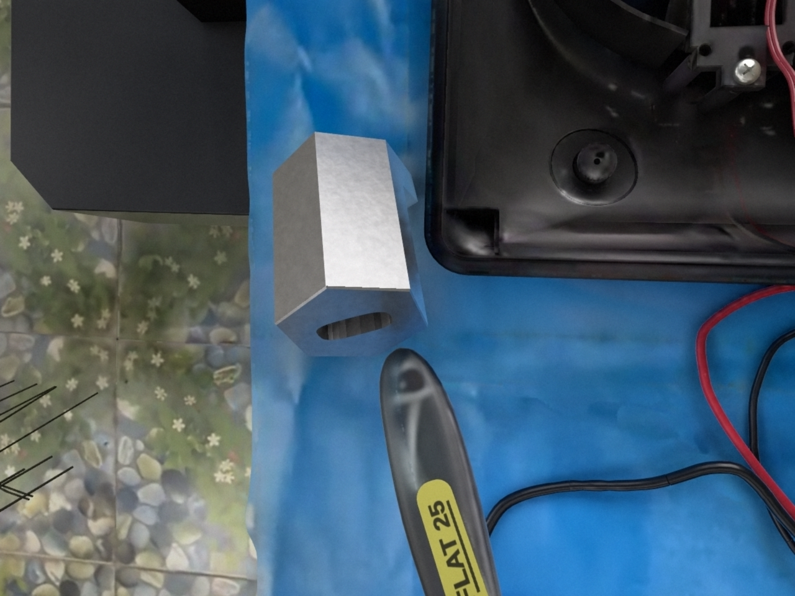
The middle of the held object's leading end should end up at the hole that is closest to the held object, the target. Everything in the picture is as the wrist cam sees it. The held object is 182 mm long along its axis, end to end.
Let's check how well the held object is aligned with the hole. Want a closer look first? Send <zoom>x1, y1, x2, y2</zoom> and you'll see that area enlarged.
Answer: <zoom>200, 156, 640, 596</zoom>
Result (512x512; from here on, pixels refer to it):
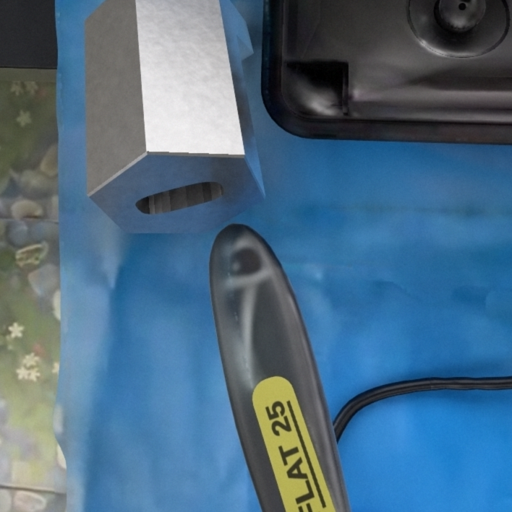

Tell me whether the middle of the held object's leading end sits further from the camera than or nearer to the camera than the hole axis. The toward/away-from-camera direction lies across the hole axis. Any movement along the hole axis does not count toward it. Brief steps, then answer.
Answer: Leading end at [231, 225], hole at [180, 198]
Gap along the axis ≈ 3.5 mm
Pushed straight in, it lands at [229, 213]
Its miss has a component of 20.9 px further from the camera
Scale that way ≈ 1.91 px/mm
Offset = 20.9 / 1.91 = 10.9 mm
Answer: Further
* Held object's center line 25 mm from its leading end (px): [256, 319]
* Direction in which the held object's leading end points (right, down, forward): [-0.23, -0.82, 0.52]
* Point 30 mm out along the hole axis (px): [192, 320]
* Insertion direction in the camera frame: [-0.13, -0.84, 0.52]
